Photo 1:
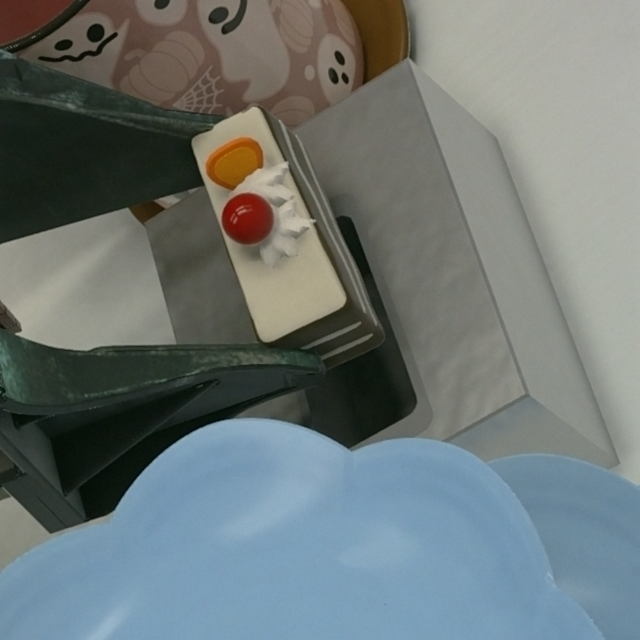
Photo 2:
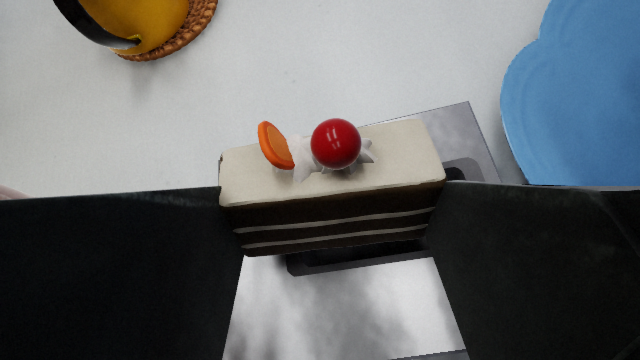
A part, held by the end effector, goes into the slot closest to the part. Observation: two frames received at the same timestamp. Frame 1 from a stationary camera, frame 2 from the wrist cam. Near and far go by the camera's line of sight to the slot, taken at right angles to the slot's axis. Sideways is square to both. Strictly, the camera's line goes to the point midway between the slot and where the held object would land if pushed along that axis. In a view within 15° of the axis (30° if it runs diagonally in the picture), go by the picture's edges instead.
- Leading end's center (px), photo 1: (306, 262)
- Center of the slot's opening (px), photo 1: (339, 333)
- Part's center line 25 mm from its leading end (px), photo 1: (275, 232)
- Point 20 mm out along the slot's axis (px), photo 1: (299, 305)
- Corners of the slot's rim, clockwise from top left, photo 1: (264, 261), (353, 207), (420, 408), (324, 463)
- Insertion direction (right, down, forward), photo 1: [0.53, 0.37, 0.76]
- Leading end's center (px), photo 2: (330, 219)
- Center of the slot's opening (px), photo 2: (383, 218)
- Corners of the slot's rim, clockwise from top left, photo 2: (295, 200), (460, 165), (487, 239), (303, 272)
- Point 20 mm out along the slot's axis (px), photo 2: (380, 200)
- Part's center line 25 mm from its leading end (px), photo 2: (328, 180)
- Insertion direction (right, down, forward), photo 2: [0.22, 0.41, 0.89]
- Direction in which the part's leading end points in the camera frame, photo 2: [0.05, 0.59, 0.80]
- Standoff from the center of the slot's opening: 9.2 mm
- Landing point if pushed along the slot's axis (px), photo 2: (334, 226)
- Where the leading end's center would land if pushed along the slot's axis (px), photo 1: (323, 275)
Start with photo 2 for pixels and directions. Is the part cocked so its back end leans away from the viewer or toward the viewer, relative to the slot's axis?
Away
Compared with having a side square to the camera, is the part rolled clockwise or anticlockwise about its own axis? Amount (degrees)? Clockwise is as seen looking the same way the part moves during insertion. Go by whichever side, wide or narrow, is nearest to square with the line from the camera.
5 deg anticlockwise
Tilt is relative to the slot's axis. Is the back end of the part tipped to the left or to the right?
right
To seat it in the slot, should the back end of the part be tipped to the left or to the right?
left
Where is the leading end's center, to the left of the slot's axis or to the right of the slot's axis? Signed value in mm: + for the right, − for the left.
-19.2
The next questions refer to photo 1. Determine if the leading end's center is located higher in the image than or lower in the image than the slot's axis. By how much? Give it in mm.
10.4 mm higher
